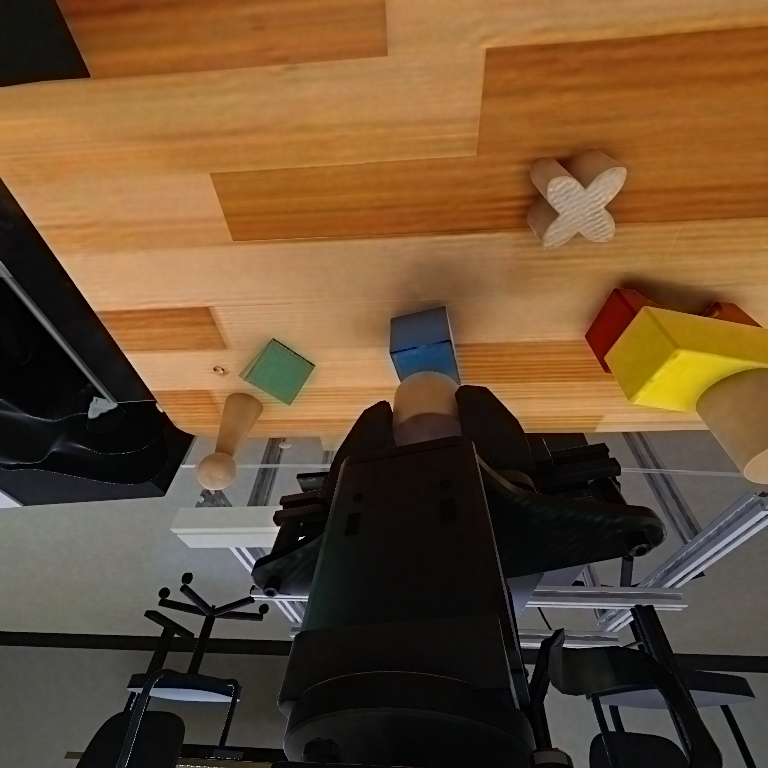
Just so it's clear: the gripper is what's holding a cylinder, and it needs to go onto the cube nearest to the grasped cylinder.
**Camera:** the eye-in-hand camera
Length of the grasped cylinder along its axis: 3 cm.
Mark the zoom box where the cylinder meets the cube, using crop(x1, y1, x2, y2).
crop(330, 300, 530, 500)
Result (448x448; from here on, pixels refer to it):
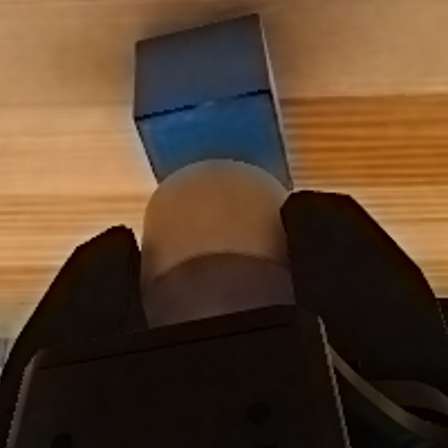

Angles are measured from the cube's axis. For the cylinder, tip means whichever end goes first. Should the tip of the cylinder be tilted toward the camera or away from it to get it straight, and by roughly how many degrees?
Toward the camera, 14°

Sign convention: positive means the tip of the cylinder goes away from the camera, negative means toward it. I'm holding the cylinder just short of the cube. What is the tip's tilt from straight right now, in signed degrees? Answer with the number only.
14

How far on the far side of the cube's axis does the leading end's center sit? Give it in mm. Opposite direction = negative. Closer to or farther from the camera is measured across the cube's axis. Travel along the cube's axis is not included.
-3.6

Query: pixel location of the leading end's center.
(219, 225)

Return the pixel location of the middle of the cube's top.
(216, 157)

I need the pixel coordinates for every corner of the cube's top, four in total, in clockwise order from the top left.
(130, 117), (271, 87), (296, 193), (168, 217)

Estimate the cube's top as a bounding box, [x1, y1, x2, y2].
[130, 87, 296, 217]

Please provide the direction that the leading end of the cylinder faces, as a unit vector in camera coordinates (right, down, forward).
[0.07, -0.49, 0.87]

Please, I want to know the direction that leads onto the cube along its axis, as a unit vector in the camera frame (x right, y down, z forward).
[0.04, -0.70, 0.72]

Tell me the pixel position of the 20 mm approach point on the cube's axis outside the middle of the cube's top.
(220, 224)

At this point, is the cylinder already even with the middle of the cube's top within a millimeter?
no

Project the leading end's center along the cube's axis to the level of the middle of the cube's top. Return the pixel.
(214, 144)

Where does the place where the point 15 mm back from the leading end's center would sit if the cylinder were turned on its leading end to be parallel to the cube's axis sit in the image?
(223, 286)

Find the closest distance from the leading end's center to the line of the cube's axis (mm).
3.6
